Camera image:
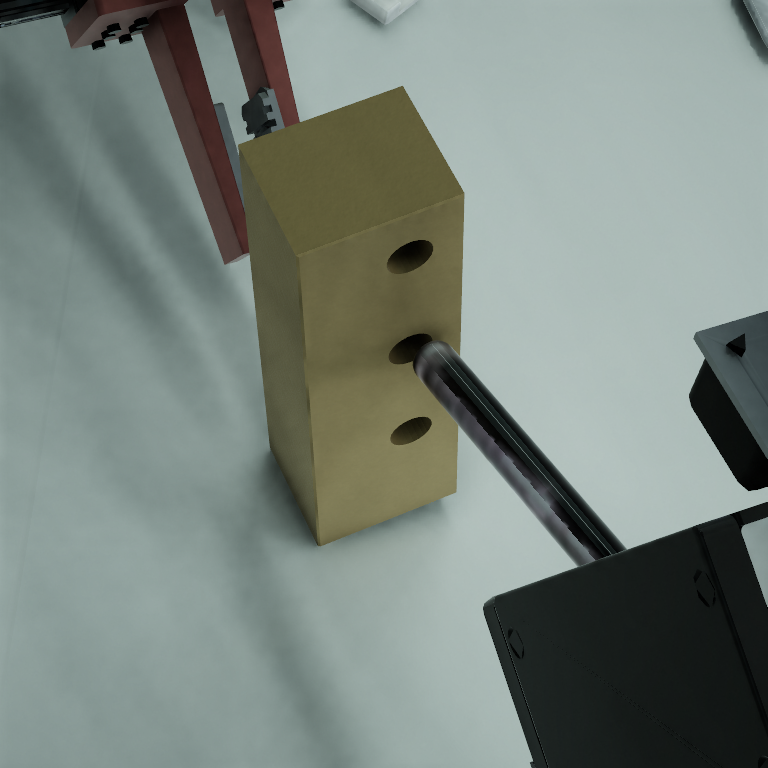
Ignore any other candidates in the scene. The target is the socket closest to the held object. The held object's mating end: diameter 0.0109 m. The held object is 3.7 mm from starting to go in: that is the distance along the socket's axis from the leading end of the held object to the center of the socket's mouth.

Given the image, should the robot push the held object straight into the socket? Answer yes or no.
No. Swing the held object's tail end 8 degrees left and 17 degrees away from the camera, pivoting on its leading end. Move the held object 3 mm left and 1 mm toward the camera. Then guide it straight in.
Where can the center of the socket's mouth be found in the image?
(410, 349)
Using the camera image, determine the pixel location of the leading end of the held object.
(429, 356)
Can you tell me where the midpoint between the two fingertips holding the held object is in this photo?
(669, 649)
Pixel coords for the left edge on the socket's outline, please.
(389, 360)
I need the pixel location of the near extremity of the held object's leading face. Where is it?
(421, 342)
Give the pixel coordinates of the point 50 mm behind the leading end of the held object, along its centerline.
(528, 471)
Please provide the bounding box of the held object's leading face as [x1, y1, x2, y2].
[410, 337, 449, 374]
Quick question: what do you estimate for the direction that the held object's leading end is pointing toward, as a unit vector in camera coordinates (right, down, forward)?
[-0.44, -0.54, 0.72]
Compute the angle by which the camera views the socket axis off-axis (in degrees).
61 degrees
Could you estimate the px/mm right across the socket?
4.1
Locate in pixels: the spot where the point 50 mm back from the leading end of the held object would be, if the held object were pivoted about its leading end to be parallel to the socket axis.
(518, 520)
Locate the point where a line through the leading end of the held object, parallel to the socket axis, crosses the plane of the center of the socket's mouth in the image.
(423, 344)
